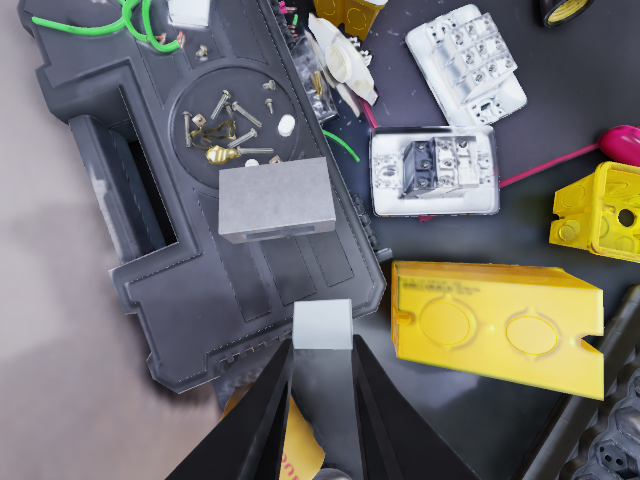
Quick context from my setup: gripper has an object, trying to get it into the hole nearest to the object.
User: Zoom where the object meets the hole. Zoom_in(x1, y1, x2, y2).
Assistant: zoom_in(210, 160, 440, 390)
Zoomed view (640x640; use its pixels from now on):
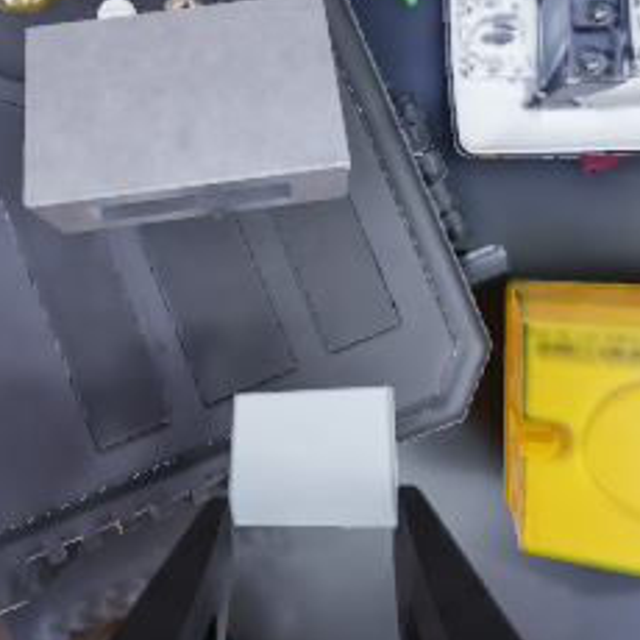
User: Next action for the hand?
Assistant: Swing the object's back end 8° right and 8° farther from the camera, pivoting on its leading end. Twist it 16° clockwise, as seen from its back end. Move the object 16.1 mm left and 15.2 mm closer to the camera. Then push it straight in.
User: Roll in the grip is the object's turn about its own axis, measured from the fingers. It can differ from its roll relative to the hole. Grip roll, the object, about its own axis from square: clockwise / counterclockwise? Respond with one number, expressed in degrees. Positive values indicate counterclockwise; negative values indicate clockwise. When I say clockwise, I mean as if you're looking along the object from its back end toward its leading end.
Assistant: 17
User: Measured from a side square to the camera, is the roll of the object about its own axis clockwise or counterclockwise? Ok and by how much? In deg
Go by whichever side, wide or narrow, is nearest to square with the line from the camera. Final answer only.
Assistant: counterclockwise, 17°
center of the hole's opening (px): [192, 202]
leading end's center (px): [311, 391]
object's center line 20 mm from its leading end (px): [311, 522]
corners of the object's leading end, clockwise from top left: [234, 394], [389, 386], [392, 388], [240, 396]
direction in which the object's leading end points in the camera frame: [0.01, -0.90, 0.44]
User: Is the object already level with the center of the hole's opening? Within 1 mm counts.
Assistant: no
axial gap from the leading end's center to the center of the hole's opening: 30.7 mm
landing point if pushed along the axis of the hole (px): [289, 221]
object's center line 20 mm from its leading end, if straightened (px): [327, 519]
